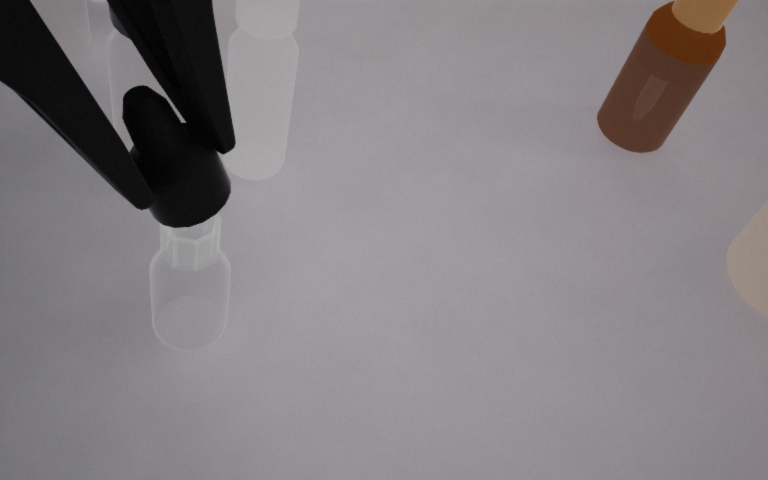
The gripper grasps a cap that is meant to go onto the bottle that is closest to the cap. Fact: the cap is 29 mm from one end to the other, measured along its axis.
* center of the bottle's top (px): [191, 220]
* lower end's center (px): [190, 195]
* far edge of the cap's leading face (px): [191, 166]
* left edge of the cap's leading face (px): [149, 204]
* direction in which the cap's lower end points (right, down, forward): [0.15, 0.62, 0.77]
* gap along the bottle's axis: 11.4 mm
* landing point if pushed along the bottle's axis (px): [190, 228]
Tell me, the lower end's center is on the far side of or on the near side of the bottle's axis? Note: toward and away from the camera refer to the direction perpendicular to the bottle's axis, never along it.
near side
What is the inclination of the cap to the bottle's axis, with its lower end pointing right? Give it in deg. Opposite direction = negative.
19.5
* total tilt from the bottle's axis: 19.6°
